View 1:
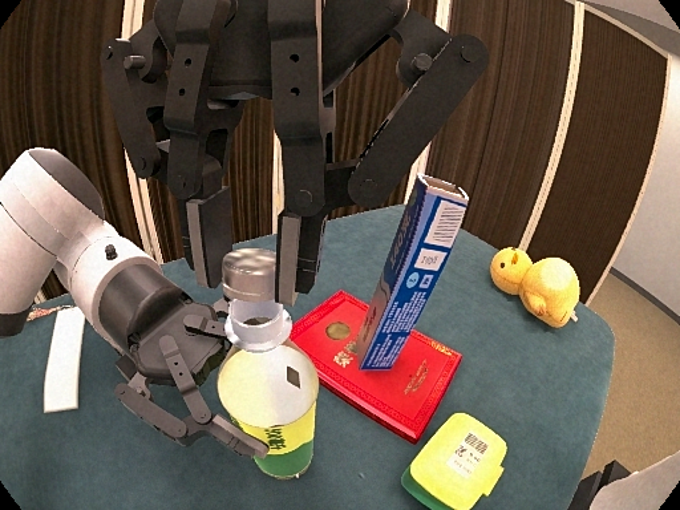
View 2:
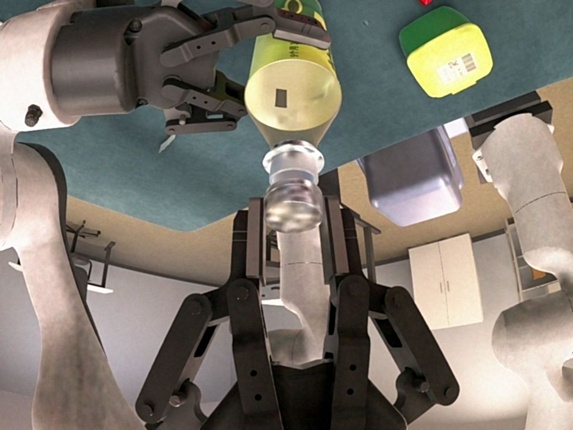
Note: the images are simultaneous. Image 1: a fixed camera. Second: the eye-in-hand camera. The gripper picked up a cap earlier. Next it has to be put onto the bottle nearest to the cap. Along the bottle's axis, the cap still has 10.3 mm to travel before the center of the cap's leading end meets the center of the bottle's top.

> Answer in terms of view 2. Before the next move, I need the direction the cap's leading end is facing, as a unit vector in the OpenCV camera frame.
[-0.03, -0.81, 0.59]
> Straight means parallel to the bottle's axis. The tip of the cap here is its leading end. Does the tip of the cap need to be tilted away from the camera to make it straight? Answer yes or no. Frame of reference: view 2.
no
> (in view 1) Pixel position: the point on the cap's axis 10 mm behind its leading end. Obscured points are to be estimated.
[254, 264]
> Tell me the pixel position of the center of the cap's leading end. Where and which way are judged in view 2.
[293, 198]
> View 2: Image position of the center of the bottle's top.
[293, 182]
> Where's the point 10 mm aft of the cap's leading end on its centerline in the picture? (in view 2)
[293, 215]
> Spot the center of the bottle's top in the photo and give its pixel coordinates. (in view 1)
[255, 307]
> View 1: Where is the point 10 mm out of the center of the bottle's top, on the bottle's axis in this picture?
[253, 289]
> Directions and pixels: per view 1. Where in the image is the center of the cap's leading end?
[254, 285]
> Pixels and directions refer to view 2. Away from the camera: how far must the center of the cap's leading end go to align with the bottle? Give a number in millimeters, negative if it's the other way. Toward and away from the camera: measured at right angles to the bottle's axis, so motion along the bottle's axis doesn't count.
+2.5
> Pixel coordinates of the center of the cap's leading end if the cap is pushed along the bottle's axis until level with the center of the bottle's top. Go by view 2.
[292, 179]
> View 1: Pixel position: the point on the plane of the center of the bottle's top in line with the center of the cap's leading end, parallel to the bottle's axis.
[256, 303]
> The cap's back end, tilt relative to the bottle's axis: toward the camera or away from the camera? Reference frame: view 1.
Away
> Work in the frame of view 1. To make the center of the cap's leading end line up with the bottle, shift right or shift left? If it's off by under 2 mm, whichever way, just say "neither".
neither
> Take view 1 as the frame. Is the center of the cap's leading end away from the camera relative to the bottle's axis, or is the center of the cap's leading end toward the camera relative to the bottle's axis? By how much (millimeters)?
Away, 2.5 mm
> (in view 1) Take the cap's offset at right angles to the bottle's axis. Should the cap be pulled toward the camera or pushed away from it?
pulled
